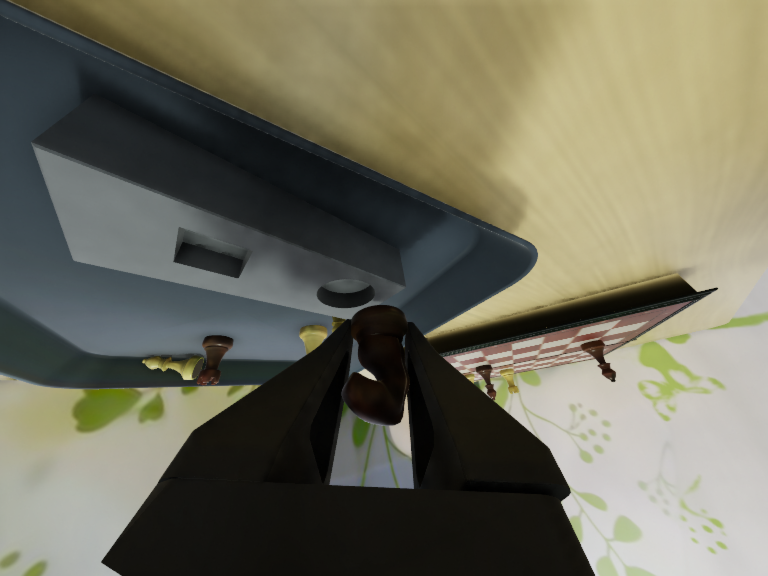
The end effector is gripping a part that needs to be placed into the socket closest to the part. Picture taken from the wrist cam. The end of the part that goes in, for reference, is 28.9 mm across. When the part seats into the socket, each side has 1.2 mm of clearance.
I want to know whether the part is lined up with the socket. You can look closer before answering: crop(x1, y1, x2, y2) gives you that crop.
crop(270, 220, 480, 430)
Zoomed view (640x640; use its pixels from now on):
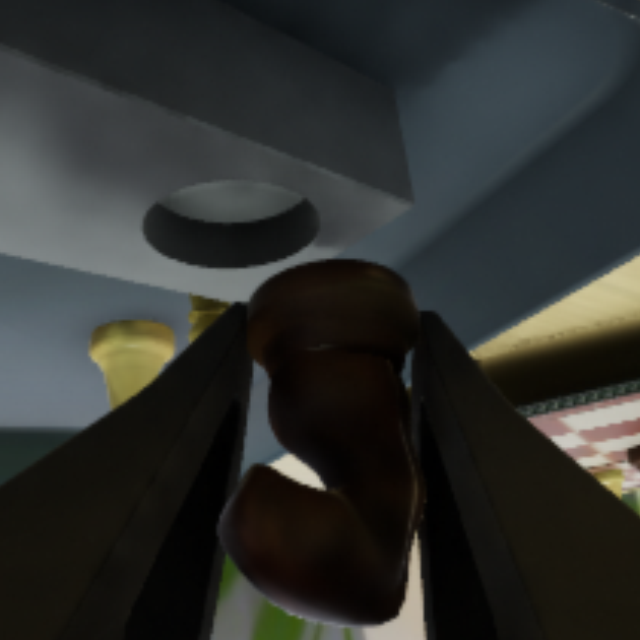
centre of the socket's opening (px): (233, 229)
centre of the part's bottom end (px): (330, 305)
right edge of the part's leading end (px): (413, 299)
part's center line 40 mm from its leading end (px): (355, 566)
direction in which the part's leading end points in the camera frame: [-0.10, -0.77, 0.63]
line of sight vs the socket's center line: 60°
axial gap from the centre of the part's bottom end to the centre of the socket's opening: 16 mm
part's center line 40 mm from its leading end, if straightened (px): (358, 572)
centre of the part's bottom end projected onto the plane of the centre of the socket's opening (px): (321, 221)
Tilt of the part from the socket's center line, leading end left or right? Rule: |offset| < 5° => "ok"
ok
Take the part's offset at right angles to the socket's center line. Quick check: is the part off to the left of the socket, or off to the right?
It's off to the right.
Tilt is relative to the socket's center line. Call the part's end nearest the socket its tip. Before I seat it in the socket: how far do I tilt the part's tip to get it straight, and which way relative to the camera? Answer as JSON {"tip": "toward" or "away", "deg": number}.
{"tip": "toward", "deg": 8}
